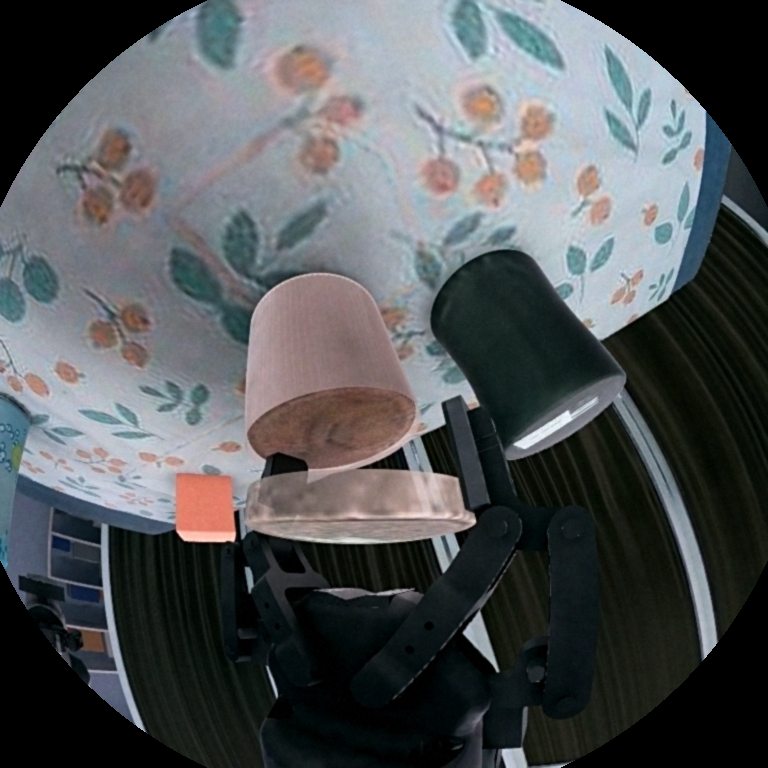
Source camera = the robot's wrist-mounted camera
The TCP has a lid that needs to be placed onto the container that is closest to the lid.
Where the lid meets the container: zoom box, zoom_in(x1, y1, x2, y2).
zoom_in(140, 260, 530, 650)
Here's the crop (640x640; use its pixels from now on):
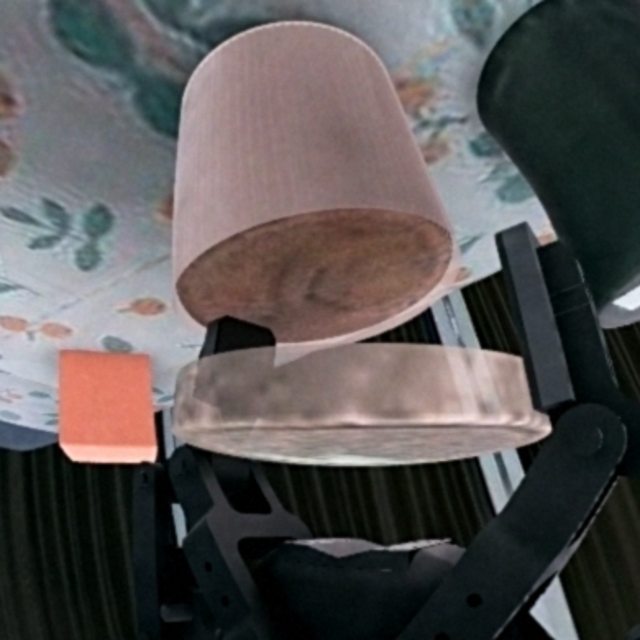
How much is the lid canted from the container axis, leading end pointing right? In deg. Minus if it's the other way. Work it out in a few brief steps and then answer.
Leading end at (361, 400)
10 mm back along its center line: (362, 443)
If it were straight, that would be at (372, 442)
The difference has a component of 9.9 px left
At about 4.6 px/mm, that's 9.9 / 4.6 = 2.2 mm
Its rear end leans asin(2.2 / 10) = 13° that way, so its leading end points right
Final answer: 13
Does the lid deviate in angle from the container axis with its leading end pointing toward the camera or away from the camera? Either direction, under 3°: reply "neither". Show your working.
If it were straight, the lid would be seen about 77° from end-on
It's seen about 78° from end-on
Its rear end leans 78 - 77 = 1° away from the camera, so its leading end points toward the camera
Final answer: neither
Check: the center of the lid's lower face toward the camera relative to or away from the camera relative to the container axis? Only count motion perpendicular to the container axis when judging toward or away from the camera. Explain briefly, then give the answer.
Leading end at (361, 400), container at (319, 290)
Gap along the axis ≈ 33.4 mm
Pushed straight on, it lands at (332, 273)
Its miss has a component of 13.6 px toward the camera
Scale that way ≈ 1.79 px/mm
Offset = 13.6 / 1.79 = 7.6 mm
Final answer: toward
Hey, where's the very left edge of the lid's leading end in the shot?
(188, 394)
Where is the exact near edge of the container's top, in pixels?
(300, 208)
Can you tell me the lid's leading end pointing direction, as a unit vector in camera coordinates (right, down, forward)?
[-0.04, -0.81, 0.58]
